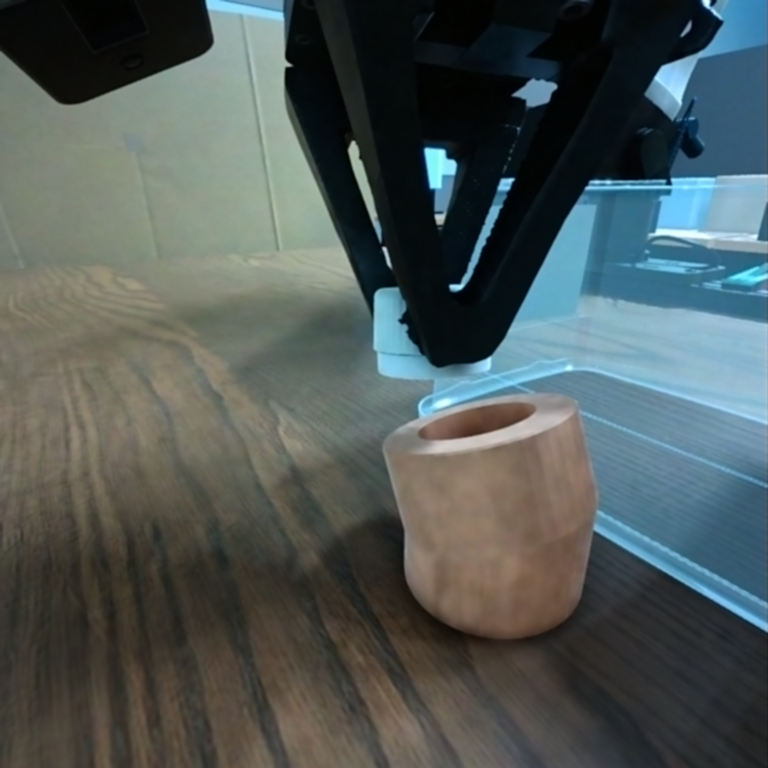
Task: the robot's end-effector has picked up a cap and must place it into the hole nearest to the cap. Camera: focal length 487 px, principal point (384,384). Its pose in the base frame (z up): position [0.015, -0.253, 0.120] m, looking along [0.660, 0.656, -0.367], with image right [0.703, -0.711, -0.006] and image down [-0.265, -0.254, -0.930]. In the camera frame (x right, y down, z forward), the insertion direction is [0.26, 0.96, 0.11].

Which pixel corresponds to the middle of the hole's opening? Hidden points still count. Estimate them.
(475,420)
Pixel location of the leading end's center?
(433,370)
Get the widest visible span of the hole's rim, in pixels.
122
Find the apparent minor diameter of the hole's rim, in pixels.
28
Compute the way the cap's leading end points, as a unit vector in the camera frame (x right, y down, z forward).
[0.04, 0.98, 0.18]
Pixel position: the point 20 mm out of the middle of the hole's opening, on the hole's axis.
(457,346)
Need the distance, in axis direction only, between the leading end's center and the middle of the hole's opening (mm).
15.5
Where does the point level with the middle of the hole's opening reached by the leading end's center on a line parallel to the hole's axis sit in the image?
(448,426)
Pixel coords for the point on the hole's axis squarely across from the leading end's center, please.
(461,363)
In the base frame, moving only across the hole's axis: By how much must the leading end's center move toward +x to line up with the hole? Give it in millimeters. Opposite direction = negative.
4.9
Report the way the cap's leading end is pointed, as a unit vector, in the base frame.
[-0.11, -0.16, -0.98]
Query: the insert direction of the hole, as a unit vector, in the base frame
[0.00, -0.35, -0.94]
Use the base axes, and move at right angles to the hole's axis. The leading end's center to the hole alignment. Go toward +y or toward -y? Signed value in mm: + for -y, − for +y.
5.2
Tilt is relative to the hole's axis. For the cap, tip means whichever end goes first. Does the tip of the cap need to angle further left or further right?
Further right
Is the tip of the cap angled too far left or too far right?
Too far left
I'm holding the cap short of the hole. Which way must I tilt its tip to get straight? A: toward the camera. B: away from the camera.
A
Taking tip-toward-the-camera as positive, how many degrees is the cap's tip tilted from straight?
-3 degrees
